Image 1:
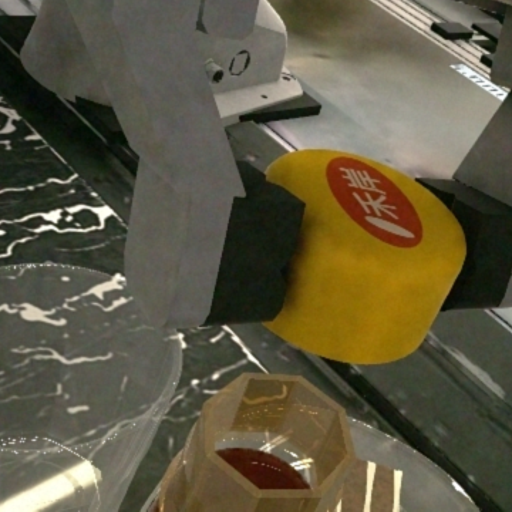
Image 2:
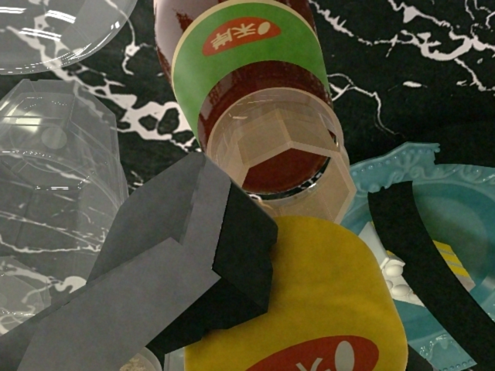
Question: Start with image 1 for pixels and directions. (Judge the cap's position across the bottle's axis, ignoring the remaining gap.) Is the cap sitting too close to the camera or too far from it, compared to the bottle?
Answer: Too far
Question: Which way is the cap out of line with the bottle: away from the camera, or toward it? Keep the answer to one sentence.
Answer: It is out of line away from the camera.
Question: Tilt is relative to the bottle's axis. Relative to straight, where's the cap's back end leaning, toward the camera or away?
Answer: It's leaning away from the camera.
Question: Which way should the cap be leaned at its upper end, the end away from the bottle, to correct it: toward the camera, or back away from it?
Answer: Toward the camera
